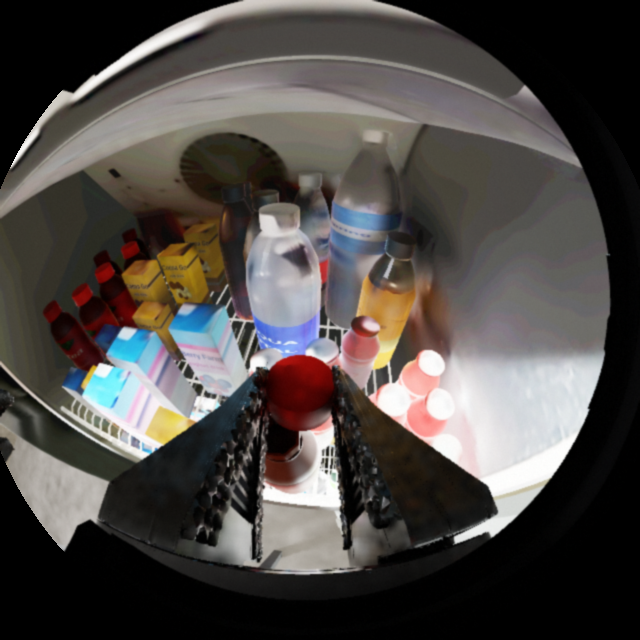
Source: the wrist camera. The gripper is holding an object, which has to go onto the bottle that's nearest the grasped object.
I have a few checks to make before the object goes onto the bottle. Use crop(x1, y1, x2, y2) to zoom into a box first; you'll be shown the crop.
crop(230, 320, 410, 500)
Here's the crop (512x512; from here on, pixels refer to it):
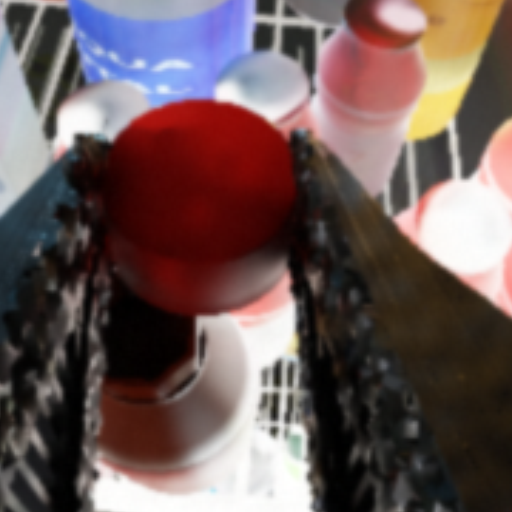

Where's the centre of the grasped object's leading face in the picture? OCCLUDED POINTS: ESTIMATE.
(201,227)

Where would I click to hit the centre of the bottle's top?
(134,326)

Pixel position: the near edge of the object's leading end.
(224,314)

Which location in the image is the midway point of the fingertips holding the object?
(200,165)

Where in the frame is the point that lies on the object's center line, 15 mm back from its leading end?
(199,175)

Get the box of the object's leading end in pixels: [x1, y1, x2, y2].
[105, 150, 298, 316]

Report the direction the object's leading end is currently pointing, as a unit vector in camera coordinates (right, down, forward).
[-0.04, 0.75, 0.66]

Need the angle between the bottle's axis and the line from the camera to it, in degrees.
18.7 degrees

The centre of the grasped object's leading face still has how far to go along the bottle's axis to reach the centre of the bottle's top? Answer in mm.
26 mm

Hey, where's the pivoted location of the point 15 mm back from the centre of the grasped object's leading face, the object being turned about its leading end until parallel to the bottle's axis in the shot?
(198,181)

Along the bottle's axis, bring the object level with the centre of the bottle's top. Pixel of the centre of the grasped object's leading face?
(205,285)

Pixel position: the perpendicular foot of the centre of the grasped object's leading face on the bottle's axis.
(114,276)

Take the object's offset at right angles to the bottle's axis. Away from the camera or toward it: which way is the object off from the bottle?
away

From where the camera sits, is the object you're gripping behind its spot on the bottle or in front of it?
Behind

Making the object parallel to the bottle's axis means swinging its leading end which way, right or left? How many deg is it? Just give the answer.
Right, 1.2 degrees

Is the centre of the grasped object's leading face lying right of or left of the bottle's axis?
Right

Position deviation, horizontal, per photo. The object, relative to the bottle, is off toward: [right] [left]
Right

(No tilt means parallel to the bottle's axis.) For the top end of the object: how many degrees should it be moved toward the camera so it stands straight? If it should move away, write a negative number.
+3.5°

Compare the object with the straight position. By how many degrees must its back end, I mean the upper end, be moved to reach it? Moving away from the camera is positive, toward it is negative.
-3.5°
